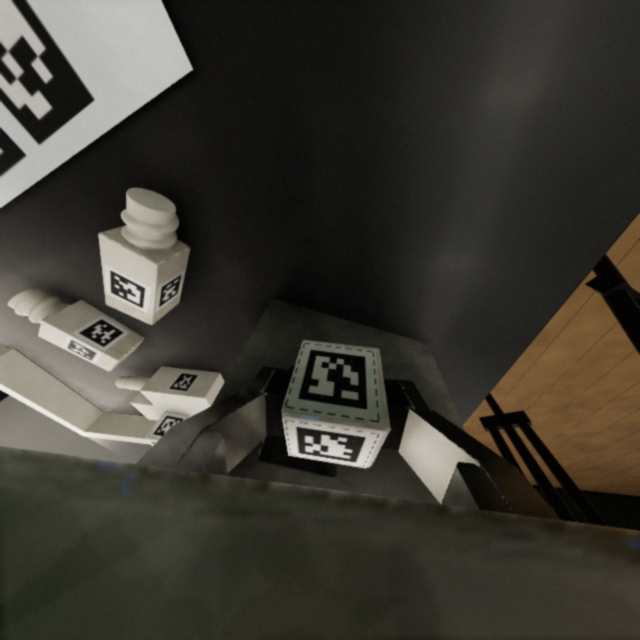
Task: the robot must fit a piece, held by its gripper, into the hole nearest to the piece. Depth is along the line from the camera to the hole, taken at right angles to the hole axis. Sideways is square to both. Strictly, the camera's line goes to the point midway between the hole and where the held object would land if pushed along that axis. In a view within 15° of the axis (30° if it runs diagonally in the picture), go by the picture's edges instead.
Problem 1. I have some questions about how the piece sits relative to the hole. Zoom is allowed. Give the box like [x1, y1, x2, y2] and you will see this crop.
[210, 320, 440, 550]
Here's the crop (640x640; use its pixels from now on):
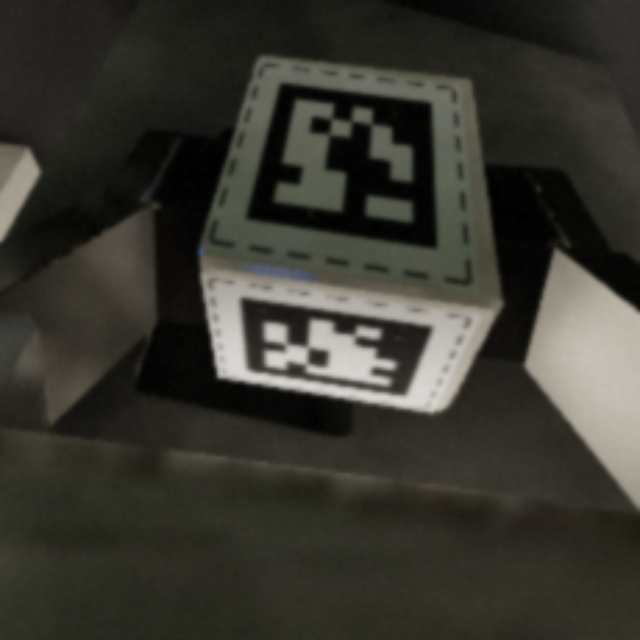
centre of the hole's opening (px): (262, 296)
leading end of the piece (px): (339, 278)
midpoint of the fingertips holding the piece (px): (345, 187)
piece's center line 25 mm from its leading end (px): (353, 178)
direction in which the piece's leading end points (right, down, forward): [-0.03, 0.79, 0.61]
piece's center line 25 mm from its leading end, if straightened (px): (401, 189)
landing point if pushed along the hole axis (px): (317, 309)
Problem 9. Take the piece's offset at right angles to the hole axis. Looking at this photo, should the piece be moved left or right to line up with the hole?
It should be moved left.
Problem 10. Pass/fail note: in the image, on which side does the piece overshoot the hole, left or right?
Right
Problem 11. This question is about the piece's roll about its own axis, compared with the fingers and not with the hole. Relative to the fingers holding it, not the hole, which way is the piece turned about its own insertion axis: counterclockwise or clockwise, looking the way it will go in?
Clockwise
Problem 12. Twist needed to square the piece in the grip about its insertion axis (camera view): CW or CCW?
CCW
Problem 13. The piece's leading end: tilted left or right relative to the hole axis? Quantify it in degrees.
right, 12.6°
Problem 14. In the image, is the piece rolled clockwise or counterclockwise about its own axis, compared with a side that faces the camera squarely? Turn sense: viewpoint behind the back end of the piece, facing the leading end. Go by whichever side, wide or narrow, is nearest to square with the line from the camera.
counterclockwise
